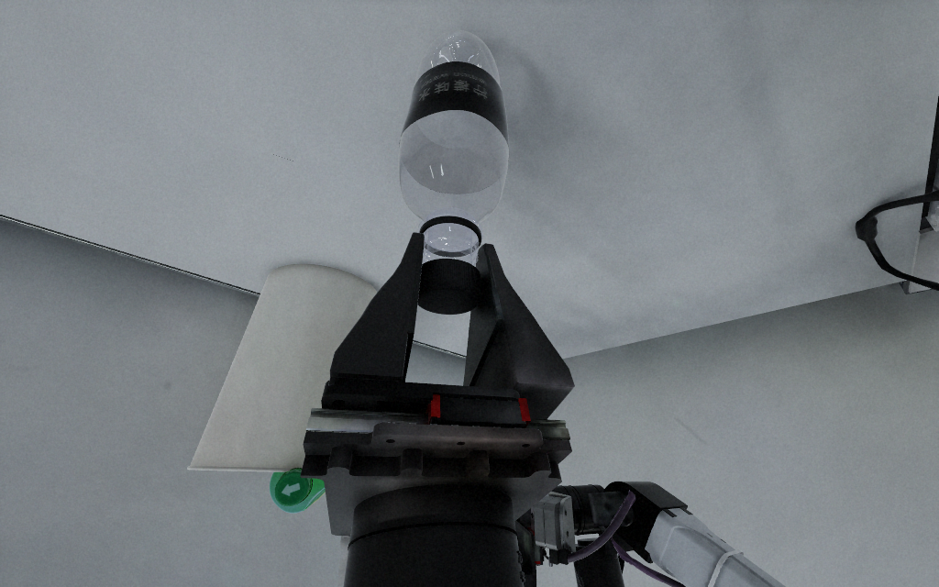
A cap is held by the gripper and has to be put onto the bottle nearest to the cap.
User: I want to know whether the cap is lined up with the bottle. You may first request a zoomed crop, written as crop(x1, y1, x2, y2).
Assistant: crop(410, 230, 510, 330)
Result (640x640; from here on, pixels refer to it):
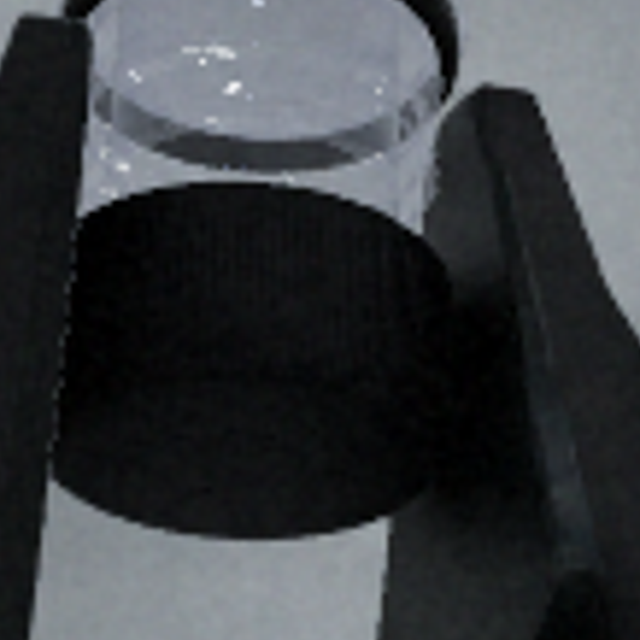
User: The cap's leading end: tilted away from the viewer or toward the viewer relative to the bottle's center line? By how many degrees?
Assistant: 0°
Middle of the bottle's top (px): (250, 213)
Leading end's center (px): (247, 290)
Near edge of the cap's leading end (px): (253, 179)
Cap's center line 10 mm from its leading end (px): (241, 411)
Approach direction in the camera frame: [0.02, -0.89, 0.46]
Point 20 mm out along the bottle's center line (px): (238, 458)
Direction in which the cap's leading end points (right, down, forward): [0.02, -0.89, 0.46]
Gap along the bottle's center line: 5 mm
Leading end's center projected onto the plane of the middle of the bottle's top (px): (250, 226)
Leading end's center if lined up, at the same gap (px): (247, 277)
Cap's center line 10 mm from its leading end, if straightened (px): (241, 412)
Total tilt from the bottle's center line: 0°
